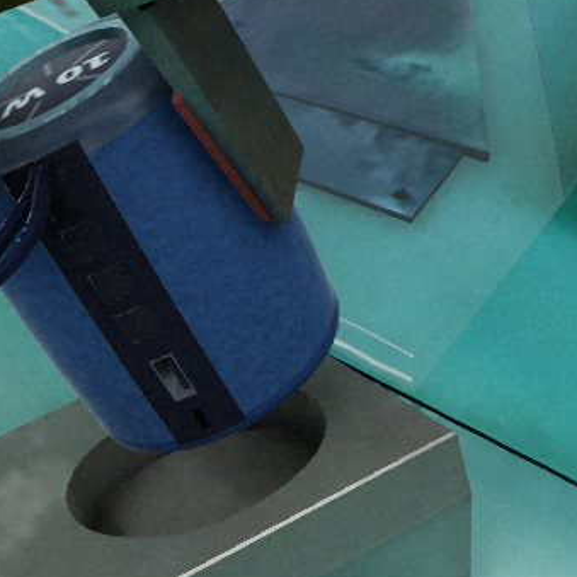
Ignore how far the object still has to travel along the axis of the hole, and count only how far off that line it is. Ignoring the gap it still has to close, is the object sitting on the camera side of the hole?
No
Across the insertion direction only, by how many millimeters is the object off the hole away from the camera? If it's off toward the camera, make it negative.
+10 mm
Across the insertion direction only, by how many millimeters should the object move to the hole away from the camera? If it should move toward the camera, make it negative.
-10 mm
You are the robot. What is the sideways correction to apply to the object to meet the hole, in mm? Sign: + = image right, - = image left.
-15 mm
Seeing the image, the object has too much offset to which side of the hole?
The right
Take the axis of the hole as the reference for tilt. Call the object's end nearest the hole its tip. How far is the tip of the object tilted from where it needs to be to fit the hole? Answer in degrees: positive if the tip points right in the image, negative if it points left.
+10.3°
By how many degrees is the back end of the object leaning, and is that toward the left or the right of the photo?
10.3°, toward the left.
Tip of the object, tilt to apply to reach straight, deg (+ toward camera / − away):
6.3°
